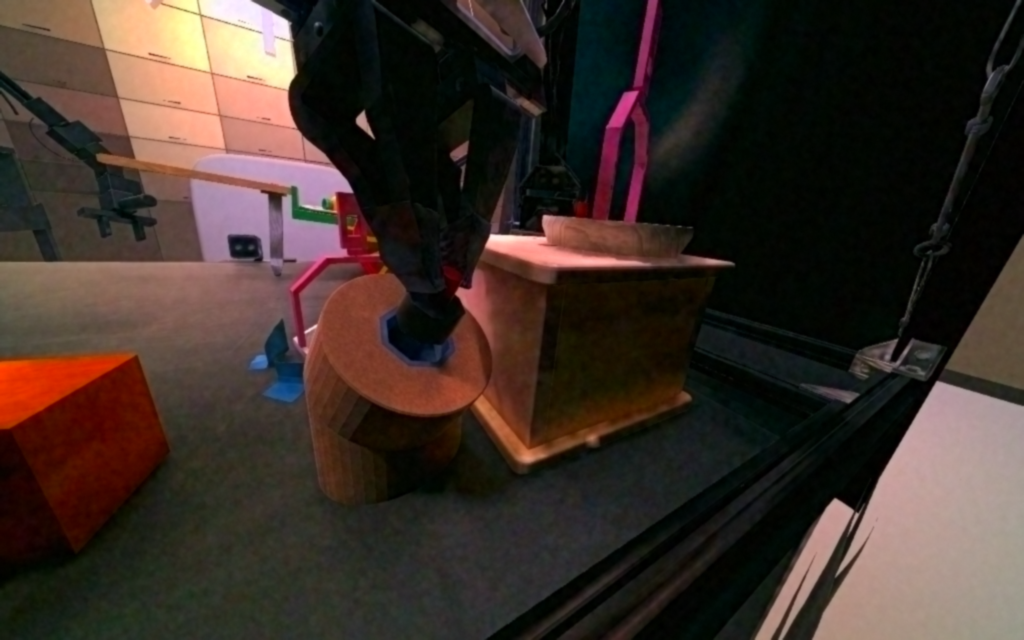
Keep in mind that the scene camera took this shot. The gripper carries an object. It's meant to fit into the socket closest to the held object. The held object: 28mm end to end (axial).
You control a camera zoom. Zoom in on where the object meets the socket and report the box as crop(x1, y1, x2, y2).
crop(310, 230, 480, 400)
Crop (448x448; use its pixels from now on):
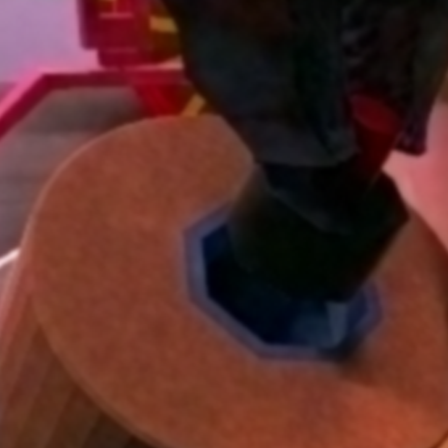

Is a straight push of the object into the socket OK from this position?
Not yet. Tilt the object's rear end 3° right and 6° towards the camera, pivoting on its leading end. Then push it straight in.
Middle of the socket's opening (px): (288, 276)
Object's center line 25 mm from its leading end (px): (366, 131)
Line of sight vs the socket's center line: 44°
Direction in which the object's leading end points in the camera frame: [-0.52, 0.71, 0.47]
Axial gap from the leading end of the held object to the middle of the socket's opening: 7.3 mm
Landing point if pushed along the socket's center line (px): (284, 275)
